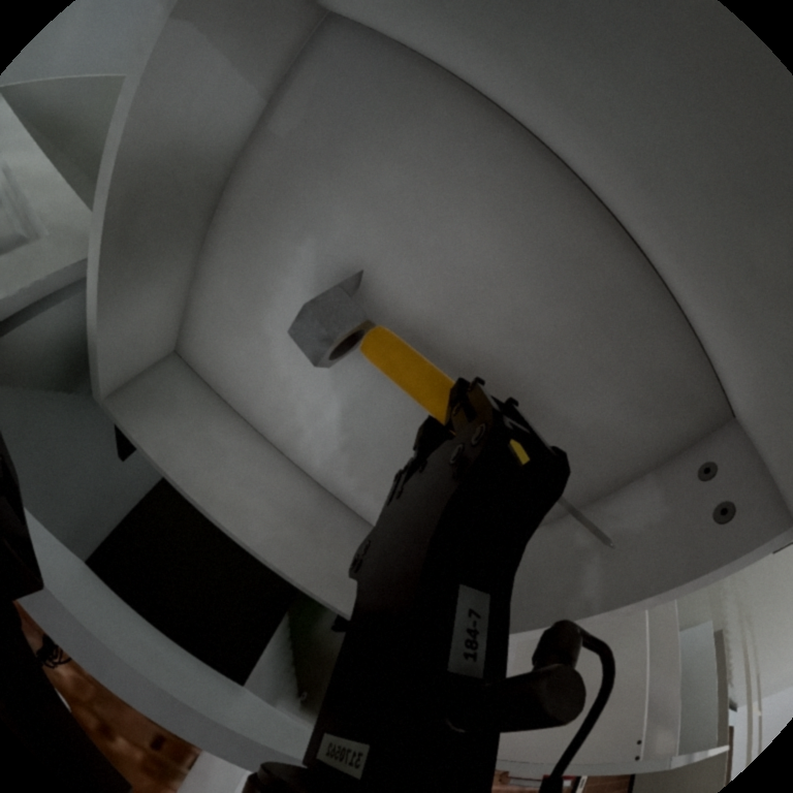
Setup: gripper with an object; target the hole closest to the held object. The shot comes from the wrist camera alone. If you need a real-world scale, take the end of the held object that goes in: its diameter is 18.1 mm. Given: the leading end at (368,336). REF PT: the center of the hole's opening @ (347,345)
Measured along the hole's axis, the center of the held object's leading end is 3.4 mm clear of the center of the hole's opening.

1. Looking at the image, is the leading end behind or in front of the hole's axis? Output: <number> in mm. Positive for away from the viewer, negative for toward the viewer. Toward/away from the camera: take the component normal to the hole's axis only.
0

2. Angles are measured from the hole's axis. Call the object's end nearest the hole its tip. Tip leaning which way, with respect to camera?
Away from the camera.

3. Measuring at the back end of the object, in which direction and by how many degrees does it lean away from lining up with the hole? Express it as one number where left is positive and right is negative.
-9.5°

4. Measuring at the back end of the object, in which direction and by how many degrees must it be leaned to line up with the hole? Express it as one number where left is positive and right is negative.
+9.5°
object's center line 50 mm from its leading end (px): (448,402)
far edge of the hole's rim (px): (351,348)
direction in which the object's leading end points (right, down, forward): [-0.76, -0.64, 0.11]
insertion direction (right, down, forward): [-0.64, -0.76, 0.05]
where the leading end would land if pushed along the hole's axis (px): (363,331)
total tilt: 10.1°
